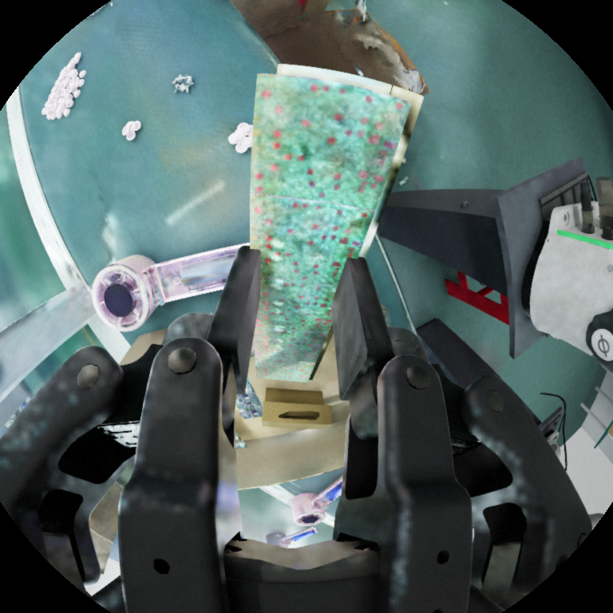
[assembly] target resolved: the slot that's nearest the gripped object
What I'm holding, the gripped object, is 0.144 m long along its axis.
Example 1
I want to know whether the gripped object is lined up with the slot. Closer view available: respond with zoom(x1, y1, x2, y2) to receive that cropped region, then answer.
zoom(150, 190, 410, 450)
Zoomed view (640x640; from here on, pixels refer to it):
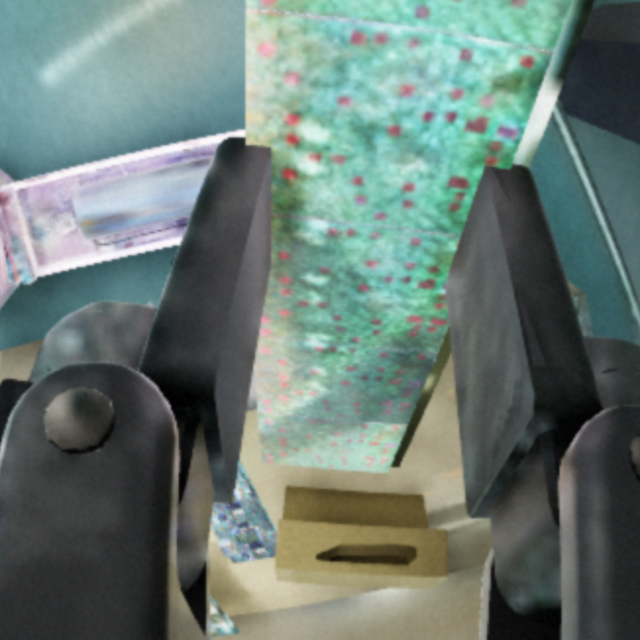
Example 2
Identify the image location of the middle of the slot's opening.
[366, 553]
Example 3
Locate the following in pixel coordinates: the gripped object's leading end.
[331, 461]
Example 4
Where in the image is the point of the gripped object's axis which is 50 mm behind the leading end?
[351, 356]
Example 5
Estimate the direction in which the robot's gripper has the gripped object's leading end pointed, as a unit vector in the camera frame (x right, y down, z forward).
[-0.14, 0.61, 0.78]
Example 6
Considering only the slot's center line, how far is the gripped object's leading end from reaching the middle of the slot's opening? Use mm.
Can't tell exactly from nearly end-on: probably 73 to 98 mm. A side view would help.
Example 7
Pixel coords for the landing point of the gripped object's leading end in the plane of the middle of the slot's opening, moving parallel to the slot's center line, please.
[317, 539]
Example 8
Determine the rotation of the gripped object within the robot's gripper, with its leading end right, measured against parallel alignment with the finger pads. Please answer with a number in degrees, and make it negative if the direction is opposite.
0
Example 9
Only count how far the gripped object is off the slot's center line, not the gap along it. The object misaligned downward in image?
No
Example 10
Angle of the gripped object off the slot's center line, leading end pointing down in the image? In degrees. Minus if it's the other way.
+1
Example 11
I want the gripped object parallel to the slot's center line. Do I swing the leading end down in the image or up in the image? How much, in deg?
up, 1°
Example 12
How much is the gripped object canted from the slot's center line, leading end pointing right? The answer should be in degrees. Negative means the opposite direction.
0
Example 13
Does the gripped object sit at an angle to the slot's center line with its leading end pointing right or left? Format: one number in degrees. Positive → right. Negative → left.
0
